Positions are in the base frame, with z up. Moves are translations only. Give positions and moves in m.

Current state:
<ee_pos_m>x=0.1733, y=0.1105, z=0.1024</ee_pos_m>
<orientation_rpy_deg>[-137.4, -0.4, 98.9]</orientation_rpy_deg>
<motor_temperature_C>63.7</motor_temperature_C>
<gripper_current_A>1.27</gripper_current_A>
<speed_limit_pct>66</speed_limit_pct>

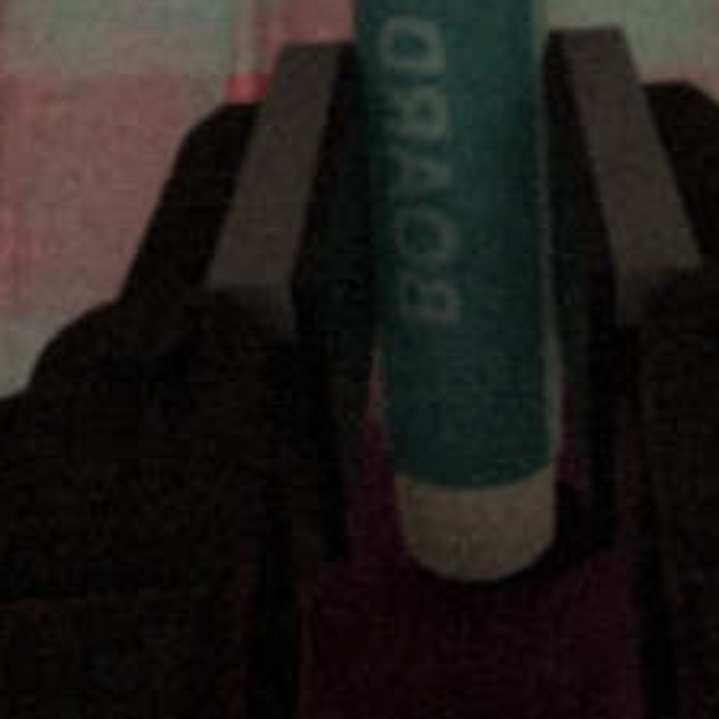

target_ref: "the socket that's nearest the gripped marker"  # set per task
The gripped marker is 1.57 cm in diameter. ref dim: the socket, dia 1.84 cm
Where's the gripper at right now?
x=0.1733, y=0.1105, z=0.1024
